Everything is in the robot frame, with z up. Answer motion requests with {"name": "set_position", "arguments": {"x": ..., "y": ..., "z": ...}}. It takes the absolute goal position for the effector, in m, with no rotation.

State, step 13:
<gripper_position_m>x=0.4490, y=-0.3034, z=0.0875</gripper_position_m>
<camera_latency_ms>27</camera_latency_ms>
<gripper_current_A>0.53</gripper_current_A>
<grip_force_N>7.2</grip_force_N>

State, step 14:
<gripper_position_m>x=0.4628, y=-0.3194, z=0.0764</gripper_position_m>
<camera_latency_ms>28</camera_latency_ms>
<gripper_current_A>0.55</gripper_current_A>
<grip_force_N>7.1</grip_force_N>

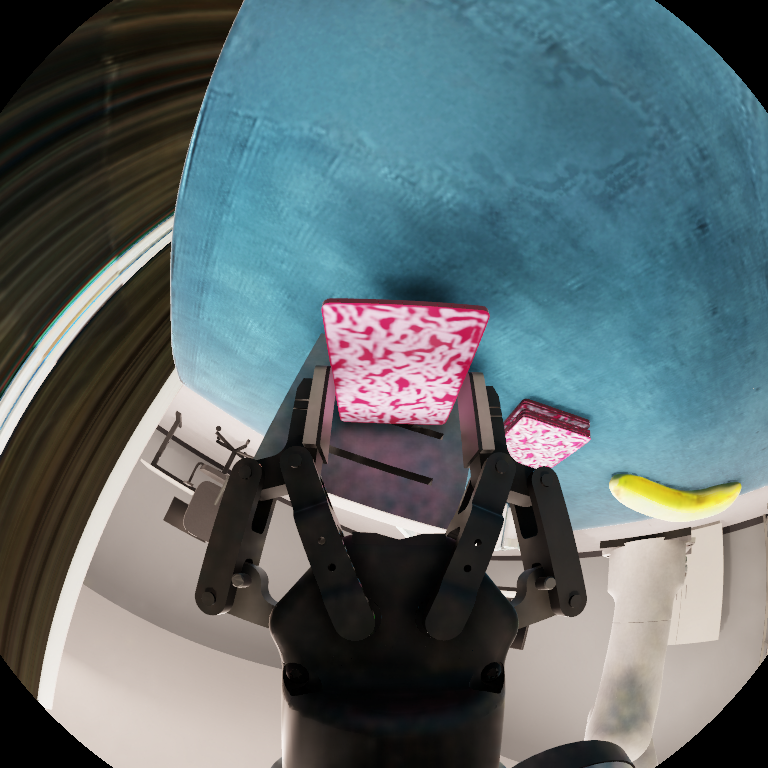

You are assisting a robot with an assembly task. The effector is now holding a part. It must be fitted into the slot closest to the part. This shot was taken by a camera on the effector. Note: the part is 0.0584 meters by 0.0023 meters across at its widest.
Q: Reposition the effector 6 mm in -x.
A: {"name": "set_position", "arguments": {"x": 0.4568, "y": -0.3194, "z": 0.0764}}
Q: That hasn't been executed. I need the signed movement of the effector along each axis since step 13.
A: x=0.0138, y=-0.0160, z=-0.0111
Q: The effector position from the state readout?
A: x=0.4628, y=-0.3194, z=0.0764
